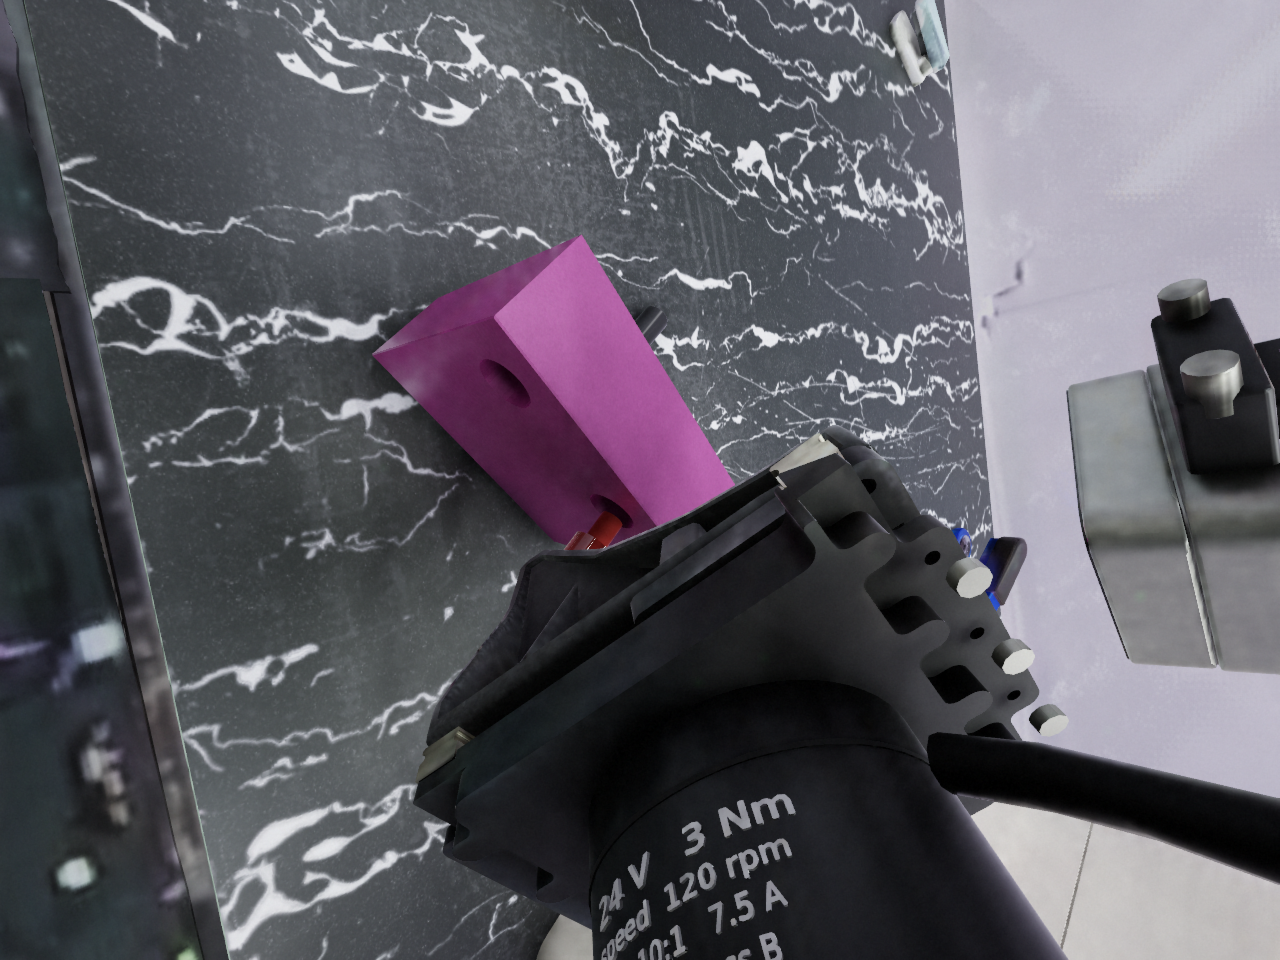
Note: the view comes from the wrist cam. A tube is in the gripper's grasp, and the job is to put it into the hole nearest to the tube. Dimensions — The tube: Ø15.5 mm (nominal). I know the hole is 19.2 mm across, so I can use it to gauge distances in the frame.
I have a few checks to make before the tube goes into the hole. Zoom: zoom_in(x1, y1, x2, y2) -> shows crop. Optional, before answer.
zoom_in(570, 480, 670, 580)
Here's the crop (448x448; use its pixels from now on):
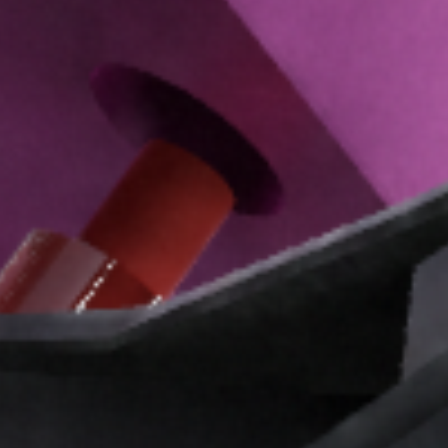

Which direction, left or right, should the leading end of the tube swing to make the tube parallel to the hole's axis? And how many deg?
0°

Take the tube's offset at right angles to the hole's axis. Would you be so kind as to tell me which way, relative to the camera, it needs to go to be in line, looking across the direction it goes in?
Toward the camera

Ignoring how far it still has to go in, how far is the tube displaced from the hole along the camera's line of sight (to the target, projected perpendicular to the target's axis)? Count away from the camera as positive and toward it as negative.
+3.4 mm
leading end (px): x=189, y=175
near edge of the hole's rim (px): x=210, y=107
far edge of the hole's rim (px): x=164, y=172
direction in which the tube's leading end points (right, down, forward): [0.53, -0.73, 0.43]
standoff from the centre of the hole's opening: 1.0 mm
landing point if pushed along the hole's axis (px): x=196, y=166
